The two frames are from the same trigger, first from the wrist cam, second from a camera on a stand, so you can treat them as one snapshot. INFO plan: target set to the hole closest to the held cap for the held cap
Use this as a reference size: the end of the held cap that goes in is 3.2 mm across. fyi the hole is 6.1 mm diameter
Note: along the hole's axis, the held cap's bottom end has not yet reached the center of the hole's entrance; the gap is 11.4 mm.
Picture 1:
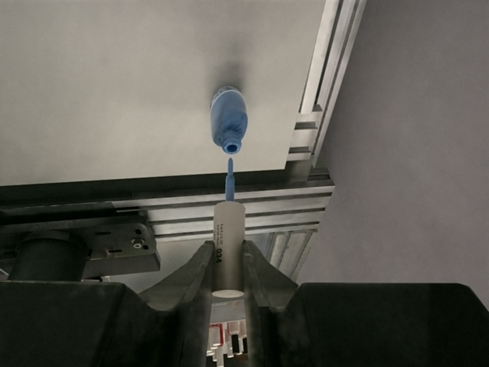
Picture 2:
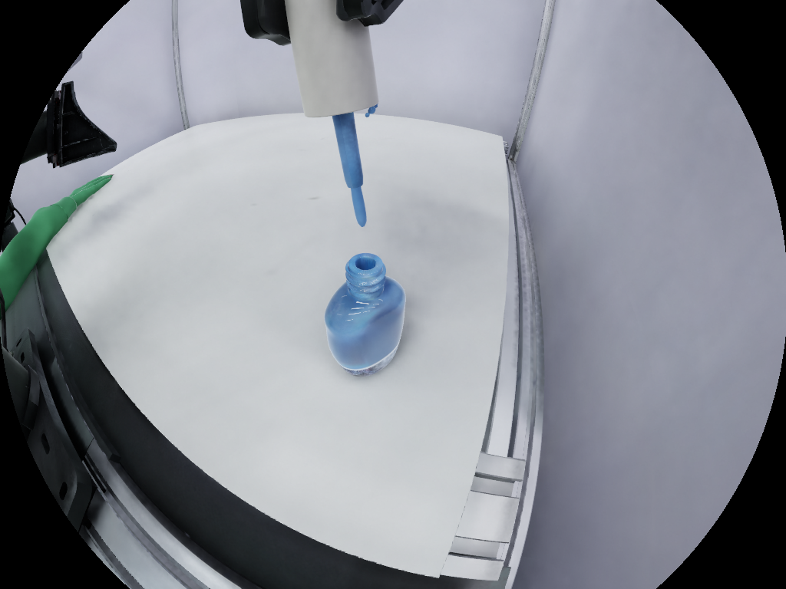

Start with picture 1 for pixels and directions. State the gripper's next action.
Tilt the held cap's tail end 6.5° to the right and 6.8° nearer to the camera, pivoting on its leading end. Shift the held cap 1.7 mm to the right and 2.8 mm further from the camera. Then slide it straight in.
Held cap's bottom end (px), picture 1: (230, 158)
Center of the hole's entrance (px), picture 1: (232, 148)
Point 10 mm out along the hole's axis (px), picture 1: (233, 159)
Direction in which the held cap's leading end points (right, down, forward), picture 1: [-0.01, -0.83, 0.55]
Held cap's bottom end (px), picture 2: (362, 225)
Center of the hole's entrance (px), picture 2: (365, 262)
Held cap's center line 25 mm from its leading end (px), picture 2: (347, 143)
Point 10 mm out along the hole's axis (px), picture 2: (365, 235)
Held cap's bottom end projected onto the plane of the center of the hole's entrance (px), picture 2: (363, 256)
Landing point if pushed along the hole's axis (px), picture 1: (229, 145)

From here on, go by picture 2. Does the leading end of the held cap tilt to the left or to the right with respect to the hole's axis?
Right

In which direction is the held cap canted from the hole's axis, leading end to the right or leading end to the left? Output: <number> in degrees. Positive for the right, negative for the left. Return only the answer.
+8.3
